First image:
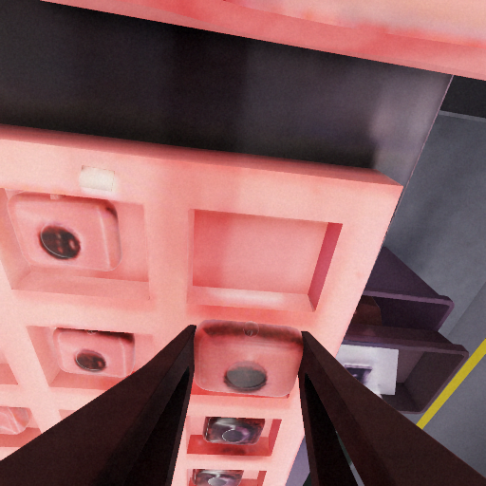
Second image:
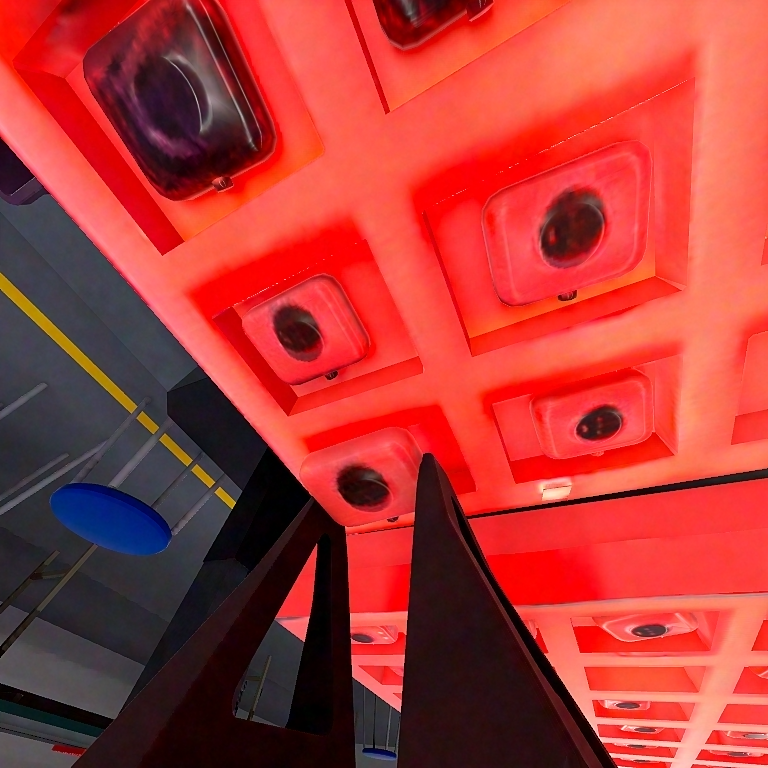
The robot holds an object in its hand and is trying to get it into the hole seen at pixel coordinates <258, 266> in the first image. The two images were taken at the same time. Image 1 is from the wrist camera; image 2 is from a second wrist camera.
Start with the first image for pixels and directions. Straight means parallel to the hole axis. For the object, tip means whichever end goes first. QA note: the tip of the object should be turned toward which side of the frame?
Left
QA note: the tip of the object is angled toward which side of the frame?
Right
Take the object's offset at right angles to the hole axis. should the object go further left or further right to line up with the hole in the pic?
further right
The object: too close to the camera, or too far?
Too far
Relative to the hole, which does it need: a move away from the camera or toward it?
toward
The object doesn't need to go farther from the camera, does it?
No, it doesn't.
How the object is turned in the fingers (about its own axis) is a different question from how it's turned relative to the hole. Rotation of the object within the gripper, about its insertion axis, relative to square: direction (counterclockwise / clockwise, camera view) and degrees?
clockwise, 3°
